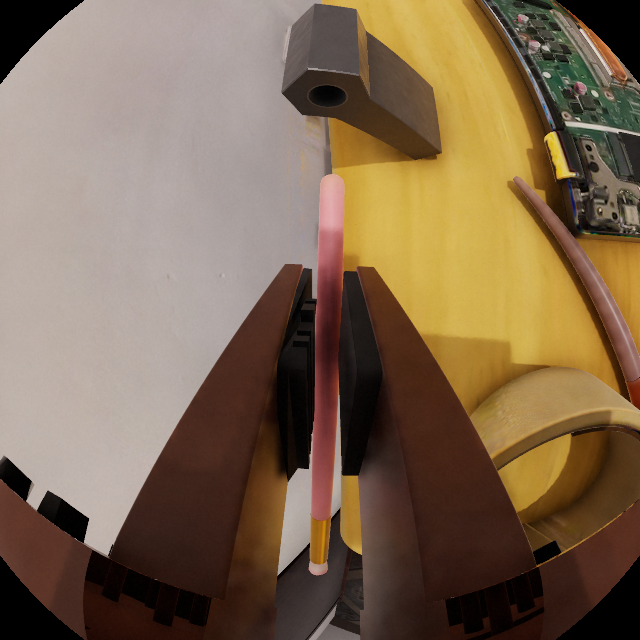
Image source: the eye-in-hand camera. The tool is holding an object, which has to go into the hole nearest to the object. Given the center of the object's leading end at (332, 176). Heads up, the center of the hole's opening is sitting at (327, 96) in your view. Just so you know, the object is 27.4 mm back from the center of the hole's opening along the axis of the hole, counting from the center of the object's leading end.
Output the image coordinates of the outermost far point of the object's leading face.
(332, 180)
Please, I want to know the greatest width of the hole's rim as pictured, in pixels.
38 px
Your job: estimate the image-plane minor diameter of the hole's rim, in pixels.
21 px
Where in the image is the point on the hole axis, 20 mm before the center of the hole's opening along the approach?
(325, 148)
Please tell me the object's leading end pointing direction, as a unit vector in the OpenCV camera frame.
[0.03, -0.99, -0.11]
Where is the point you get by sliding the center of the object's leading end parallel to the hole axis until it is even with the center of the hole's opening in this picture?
(334, 103)
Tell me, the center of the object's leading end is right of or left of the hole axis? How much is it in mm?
Right, 2.3 mm
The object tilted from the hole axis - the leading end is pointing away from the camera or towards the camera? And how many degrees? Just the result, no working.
Away, 1°
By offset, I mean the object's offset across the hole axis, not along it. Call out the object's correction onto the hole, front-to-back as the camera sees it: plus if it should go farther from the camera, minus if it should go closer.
-3.4 mm
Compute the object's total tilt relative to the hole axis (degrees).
1°
